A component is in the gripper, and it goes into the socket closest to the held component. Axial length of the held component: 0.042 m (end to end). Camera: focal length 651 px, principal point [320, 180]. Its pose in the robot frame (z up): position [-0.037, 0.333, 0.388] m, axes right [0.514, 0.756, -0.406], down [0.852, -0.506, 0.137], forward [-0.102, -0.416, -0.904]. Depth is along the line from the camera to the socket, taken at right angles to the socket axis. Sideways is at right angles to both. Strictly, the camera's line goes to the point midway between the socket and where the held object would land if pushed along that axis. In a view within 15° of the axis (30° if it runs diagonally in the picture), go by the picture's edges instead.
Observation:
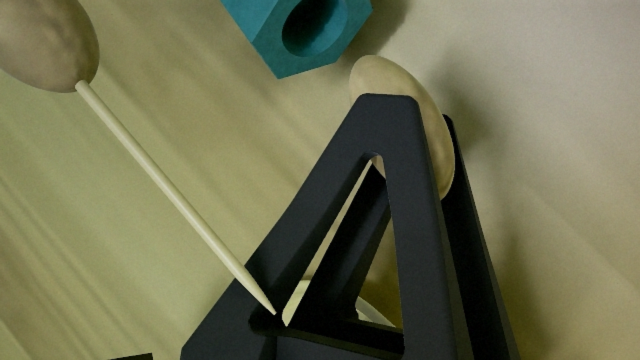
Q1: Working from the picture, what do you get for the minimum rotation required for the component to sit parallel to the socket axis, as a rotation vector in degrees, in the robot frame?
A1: [-2, -13, 14]

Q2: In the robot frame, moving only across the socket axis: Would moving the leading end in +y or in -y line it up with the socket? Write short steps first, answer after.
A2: Move right ≈ -4.3 mm, along [-0.12, 0.96, -0.26]
Move away from the camera ≈ 5.4 mm, along [0.37, -0.20, -0.91]
y: -4.3 × 0.96 + 5.4 × -0.2 = -5.2 mm
So: -y

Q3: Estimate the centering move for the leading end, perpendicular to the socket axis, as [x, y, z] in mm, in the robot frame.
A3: [2.5, -5.2, -3.8]

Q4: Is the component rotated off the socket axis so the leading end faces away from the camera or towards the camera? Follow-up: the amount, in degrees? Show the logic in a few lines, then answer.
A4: If it were straight, the component would be seen about 55° from end-on
It's seen about 71° from end-on
Its tail end leans 71 - 55 = 16° away from the camera, so its leading end points towards the camera
So: Towards, 16 deg

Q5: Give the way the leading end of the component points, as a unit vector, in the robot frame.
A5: [-0.99, 0.03, -0.12]

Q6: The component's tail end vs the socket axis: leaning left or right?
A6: Left

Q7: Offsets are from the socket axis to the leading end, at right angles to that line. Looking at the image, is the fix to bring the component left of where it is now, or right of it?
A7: The fix is to bring it left.

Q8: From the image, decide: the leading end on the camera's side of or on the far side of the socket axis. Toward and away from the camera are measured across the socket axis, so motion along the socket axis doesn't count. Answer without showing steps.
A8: Camera's side

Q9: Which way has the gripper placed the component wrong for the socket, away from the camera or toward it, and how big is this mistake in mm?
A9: Toward the camera, 5.4 mm.
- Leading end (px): [361, 58]
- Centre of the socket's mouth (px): [315, 25]
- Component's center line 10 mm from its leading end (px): [379, 90]
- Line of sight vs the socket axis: 51 deg
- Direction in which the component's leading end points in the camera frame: [-0.44, -0.88, 0.20]
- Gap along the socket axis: 22.9 mm
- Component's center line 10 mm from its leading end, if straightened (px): [382, 83]
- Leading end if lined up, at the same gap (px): [356, 77]
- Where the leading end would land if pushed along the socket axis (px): [318, 6]
